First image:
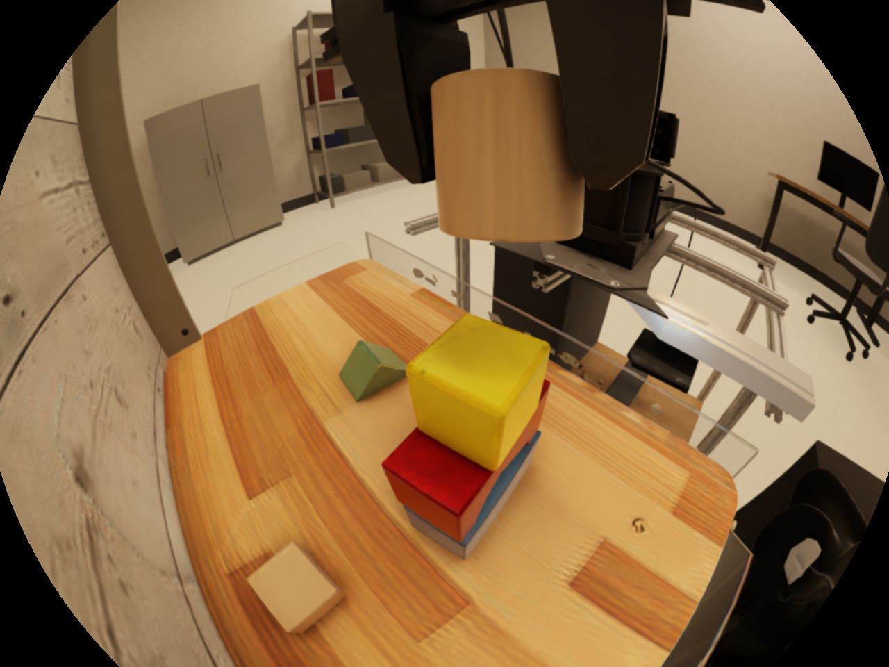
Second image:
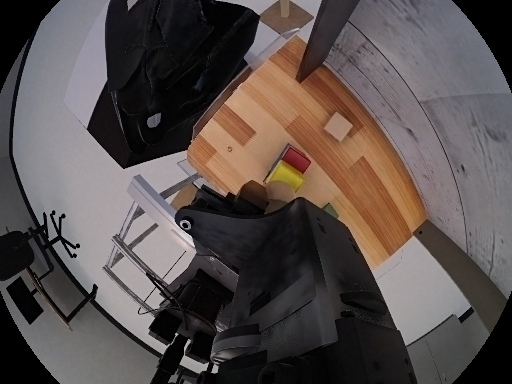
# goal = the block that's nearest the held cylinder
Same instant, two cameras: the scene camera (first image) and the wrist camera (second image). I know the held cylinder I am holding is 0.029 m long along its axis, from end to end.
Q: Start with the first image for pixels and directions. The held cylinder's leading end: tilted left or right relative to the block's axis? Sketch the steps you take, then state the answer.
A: Leading end at (510, 227)
20 mm back along its center line: (509, 130)
If it were straight, that would be at (513, 129)
The difference has a component of 3.4 px left
At about 5.33 px/mm, that's 3.4 / 5.33 = 0.6 mm
Its back end leans asin(0.6 / 20) = 2° that way, so its leading end points right
Final answer: Right
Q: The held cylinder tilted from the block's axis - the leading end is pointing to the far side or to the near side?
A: Near side
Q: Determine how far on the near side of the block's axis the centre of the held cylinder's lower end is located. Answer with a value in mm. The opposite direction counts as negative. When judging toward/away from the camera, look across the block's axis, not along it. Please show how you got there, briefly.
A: The first image: leading end at (510, 227), block at (481, 353)
The second image: leading end at (277, 196), block at (284, 184)
Let g be the gap along the axis, d the offset away from the first image's camera, and s the offset to the right in the first image
s ≈ 5.1 mm
In the first image it looks 25.4 mm out along the axis: 0.74 g + 0.67 d - 0.03 s = 25.4
In the second image it looks 10.0 mm out along the axis: 0.28 g + 0.96 d - 0.08 s = 10.0
Solving: g = 33.6 mm, d = 1.0 mm
Final answer: -1.0
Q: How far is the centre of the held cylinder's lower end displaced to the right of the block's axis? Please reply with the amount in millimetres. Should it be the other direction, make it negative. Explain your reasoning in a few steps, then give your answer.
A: Leading end at (510, 227), block at (481, 353)
Gap along the axis ≈ 33.5 mm
Pushed straight on, it lands at (501, 351)
Its miss has a component of 19.6 px right
Scale that way ≈ 3.84 px/mm
Offset = 19.6 / 3.84 = 5.1 mm
Final answer: 5.1
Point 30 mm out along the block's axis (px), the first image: (484, 244)
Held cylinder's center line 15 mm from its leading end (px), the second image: (276, 206)
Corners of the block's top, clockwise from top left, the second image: (280, 163), (305, 180), (288, 203), (263, 188)
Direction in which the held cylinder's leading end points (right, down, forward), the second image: [0.13, -0.47, 0.87]
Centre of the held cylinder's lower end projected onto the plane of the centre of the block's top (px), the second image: (278, 184)
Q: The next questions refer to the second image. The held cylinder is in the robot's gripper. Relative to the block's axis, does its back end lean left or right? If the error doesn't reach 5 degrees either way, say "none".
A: none
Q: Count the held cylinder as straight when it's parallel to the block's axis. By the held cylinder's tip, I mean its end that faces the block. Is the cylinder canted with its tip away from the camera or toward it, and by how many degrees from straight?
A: Tip toward the camera, 9°
